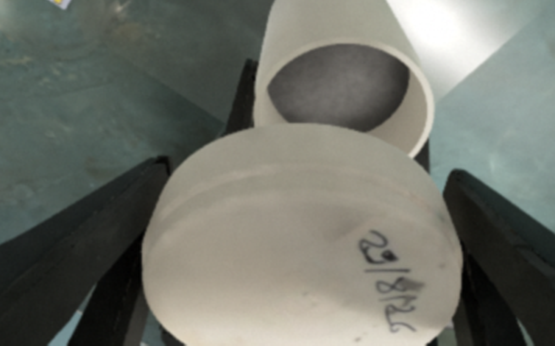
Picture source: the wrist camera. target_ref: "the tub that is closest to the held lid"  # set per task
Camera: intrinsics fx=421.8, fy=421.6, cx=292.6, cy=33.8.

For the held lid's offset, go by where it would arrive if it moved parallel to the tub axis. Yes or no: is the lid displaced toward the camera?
No

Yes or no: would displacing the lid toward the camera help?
Yes

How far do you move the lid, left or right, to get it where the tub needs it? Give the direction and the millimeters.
12.8 mm right

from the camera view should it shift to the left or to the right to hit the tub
to the right

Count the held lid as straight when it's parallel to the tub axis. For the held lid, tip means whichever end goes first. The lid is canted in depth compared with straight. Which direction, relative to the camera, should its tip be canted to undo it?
Away from the camera

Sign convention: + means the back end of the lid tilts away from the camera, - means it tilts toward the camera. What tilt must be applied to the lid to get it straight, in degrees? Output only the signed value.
-4.7

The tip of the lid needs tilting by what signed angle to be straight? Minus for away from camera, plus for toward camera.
-4.7°
